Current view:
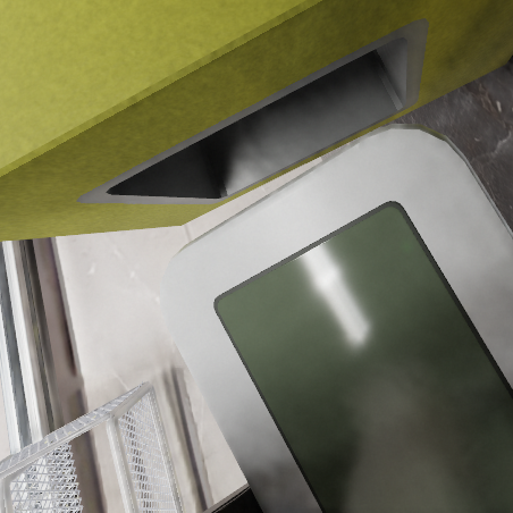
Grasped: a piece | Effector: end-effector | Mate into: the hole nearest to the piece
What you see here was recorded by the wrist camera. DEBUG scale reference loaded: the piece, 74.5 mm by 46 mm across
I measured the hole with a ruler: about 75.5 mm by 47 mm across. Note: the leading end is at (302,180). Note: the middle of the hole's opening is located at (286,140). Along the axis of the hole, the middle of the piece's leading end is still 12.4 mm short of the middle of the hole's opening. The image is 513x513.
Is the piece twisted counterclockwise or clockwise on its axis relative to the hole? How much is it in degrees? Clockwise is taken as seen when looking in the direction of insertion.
Counterclockwise, 5.8°
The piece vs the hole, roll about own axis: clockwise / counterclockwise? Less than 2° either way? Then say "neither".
Counterclockwise
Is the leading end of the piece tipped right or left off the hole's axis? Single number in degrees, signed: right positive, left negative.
-7.2
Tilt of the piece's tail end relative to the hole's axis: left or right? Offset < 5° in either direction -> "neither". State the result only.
Right
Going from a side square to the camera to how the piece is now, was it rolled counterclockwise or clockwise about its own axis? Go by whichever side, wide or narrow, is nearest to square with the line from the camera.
Counterclockwise
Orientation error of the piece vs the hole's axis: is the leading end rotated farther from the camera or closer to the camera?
Closer
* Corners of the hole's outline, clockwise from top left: (96,194), (407,31), (405,106), (221,199)
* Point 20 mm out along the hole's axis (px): (313,205)
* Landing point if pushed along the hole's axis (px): (285,140)
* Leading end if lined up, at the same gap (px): (302,179)
